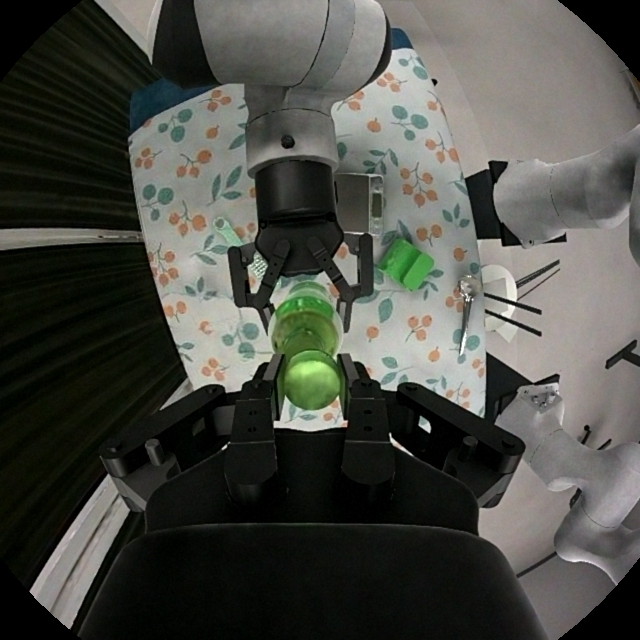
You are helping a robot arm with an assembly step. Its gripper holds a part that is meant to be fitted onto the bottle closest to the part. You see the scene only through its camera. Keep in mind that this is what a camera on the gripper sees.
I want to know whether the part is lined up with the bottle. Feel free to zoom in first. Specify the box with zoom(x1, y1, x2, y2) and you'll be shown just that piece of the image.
zoom(260, 320, 360, 420)
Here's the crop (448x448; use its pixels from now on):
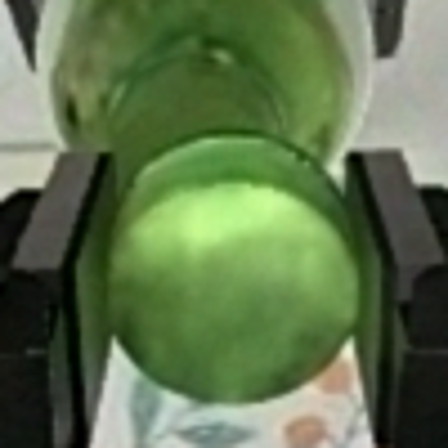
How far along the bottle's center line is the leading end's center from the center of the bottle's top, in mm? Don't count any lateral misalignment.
19.6 mm
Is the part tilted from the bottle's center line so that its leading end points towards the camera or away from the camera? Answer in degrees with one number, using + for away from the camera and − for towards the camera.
0
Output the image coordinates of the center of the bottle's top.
[192, 180]
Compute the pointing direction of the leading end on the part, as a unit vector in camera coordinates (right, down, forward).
[-0.03, -0.24, 0.97]
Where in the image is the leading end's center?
[231, 239]
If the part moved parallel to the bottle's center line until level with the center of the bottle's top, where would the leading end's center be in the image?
[233, 181]
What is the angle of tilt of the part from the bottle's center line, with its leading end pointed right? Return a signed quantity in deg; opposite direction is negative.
-1
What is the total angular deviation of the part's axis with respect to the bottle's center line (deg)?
1°
